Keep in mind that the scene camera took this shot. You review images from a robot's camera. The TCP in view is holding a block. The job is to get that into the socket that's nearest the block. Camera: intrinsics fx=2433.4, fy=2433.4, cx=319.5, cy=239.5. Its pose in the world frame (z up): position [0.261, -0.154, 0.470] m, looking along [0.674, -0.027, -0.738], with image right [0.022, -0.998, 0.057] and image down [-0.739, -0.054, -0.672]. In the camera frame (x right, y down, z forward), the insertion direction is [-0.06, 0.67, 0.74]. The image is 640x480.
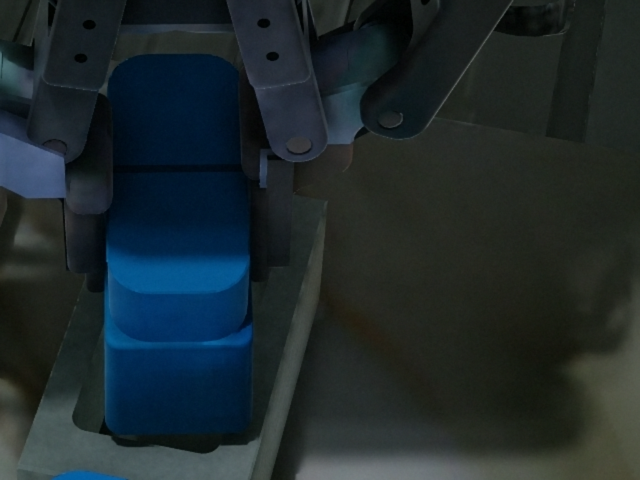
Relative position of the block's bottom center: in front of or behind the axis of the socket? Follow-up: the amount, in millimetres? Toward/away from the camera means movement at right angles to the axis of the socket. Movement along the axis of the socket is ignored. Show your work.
Bottom at (176, 310), socket at (177, 332)
Gap along the axis ≈ 10.9 mm
Pushed straight in, it lands at (176, 340)
Its miss has a component of 8.7 px toward the viewer
Scale that way ≈ 3.31 px/mm
Offset = 8.7 / 3.31 = 2.6 mm
Answer: 2.6 mm in front

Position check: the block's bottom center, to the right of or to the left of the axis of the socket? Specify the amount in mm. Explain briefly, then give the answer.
Bottom at (176, 310), socket at (177, 332)
Gap along the axis ≈ 10.9 mm
Pushed straight in, it lands at (176, 340)
Its miss has a component of 0.7 px to the left
Scale that way ≈ 4.33 px/mm
Offset = 0.7 / 4.33 = 0.2 mm
Answer: 0.2 mm left

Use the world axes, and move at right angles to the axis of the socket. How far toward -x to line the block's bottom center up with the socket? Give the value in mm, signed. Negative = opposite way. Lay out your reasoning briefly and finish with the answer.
Move to the right ≈ 0.2 mm, along [0.05, -1.00, 0.00]
Move away from the viewer ≈ 2.6 mm, along [1.00, 0.05, 0.00]
x: 0.2 × 0.05 + 2.6 × 1.0 = 2.6 mm
Answer: -2.6

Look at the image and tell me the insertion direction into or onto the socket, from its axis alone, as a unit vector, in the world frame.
[0.00, 0.00, -1.00]

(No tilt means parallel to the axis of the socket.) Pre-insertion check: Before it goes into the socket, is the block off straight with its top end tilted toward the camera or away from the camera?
Its top end is tilted 9° toward the camera.

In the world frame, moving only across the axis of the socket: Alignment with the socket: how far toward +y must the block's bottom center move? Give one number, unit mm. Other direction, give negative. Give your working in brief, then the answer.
Move to the right ≈ 0.2 mm, along [0.05, -1.00, 0.00]
Move away from the viewer ≈ 2.6 mm, along [1.00, 0.05, 0.00]
y: 0.2 × -1.0 + 2.6 × 0.05 = -0.1 mm
Answer: -0.1

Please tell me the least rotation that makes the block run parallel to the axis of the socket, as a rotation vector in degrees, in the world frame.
[0, 9, 0]

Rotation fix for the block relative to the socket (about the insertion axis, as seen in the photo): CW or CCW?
CW

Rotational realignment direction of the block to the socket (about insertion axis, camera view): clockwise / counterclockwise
clockwise

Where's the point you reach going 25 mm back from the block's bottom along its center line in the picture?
(177, 250)

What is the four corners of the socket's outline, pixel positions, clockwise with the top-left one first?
(140, 217), (278, 243), (216, 456), (67, 427)

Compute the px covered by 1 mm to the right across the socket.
4.3

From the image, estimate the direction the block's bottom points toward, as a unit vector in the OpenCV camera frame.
[-0.05, 0.55, 0.84]

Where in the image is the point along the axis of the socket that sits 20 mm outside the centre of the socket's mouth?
(178, 275)
